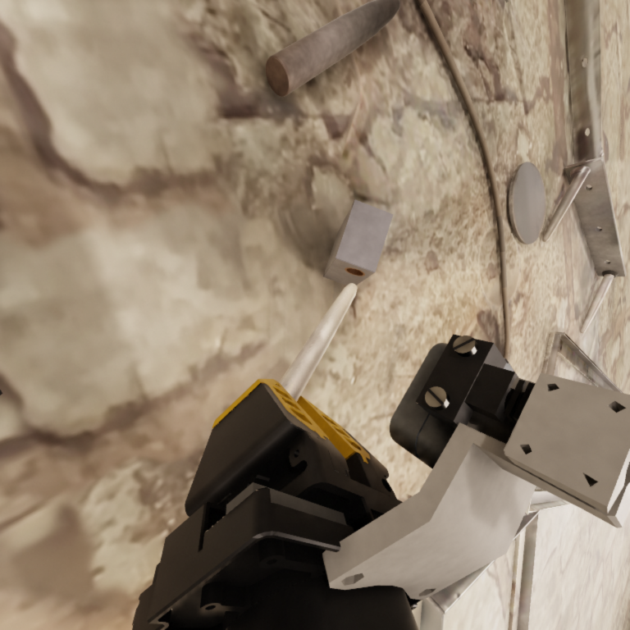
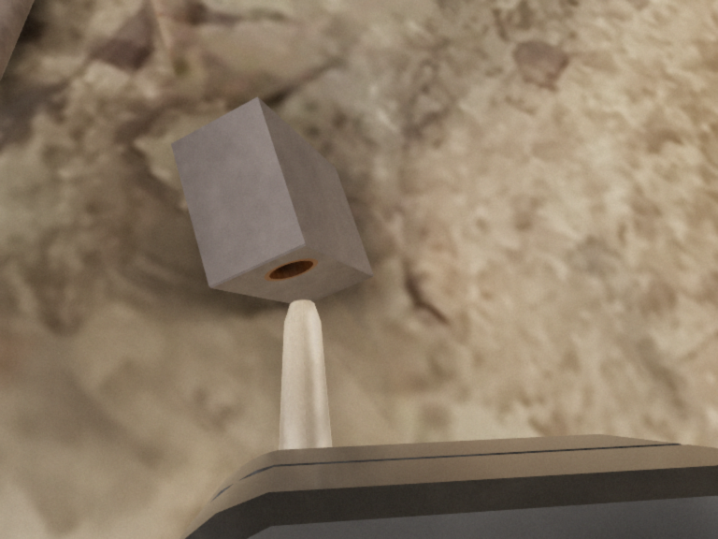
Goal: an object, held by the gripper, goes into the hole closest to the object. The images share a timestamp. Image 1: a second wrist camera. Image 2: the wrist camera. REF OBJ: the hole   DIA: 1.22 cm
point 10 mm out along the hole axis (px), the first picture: (350, 285)
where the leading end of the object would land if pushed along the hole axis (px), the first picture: (358, 271)
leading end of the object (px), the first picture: (353, 285)
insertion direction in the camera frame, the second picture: [-0.32, -0.91, 0.25]
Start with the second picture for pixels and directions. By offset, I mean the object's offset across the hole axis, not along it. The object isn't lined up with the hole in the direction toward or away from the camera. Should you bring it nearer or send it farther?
Farther
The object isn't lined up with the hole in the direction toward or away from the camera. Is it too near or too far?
Too near
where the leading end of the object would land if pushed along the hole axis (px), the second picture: (291, 266)
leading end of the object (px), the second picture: (302, 301)
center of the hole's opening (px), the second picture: (291, 270)
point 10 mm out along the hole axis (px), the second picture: (302, 304)
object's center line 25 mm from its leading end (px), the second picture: (303, 401)
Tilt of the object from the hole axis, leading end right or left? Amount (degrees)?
right, 16°
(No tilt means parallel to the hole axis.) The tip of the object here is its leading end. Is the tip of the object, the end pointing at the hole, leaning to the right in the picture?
Yes
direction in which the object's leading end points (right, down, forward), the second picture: [-0.05, -0.96, 0.28]
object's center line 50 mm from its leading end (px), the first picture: (315, 345)
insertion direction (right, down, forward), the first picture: [0.31, -0.94, 0.11]
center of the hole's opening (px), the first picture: (354, 272)
